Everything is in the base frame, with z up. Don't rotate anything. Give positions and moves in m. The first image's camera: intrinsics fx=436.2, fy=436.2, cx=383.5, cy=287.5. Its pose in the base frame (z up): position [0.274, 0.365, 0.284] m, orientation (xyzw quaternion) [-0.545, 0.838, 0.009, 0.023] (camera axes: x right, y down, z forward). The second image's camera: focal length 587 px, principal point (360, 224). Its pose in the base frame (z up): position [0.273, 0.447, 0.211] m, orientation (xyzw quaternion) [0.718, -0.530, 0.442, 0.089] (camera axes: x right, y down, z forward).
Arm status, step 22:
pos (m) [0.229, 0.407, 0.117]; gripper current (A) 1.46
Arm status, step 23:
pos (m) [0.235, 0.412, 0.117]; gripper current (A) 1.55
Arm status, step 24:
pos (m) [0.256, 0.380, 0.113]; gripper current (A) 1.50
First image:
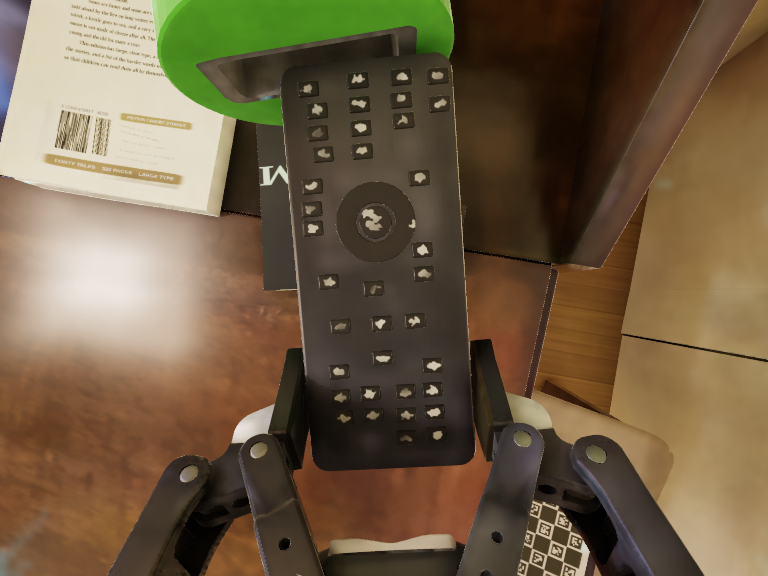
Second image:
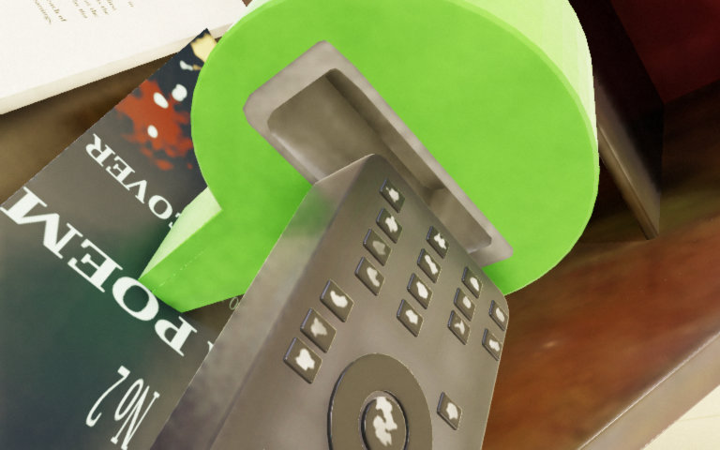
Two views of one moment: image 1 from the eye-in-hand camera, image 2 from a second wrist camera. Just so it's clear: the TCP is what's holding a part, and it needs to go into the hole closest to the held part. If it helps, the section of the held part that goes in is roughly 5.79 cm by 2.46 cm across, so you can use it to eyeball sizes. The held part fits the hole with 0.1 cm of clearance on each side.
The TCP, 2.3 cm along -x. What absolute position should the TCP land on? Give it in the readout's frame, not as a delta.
[0.233, 0.380, 0.113]

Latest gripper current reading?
1.50 A

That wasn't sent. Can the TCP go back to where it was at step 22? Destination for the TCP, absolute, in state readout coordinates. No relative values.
[0.229, 0.407, 0.117]

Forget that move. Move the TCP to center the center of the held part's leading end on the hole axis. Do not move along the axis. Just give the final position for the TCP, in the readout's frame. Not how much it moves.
[0.261, 0.397, 0.116]
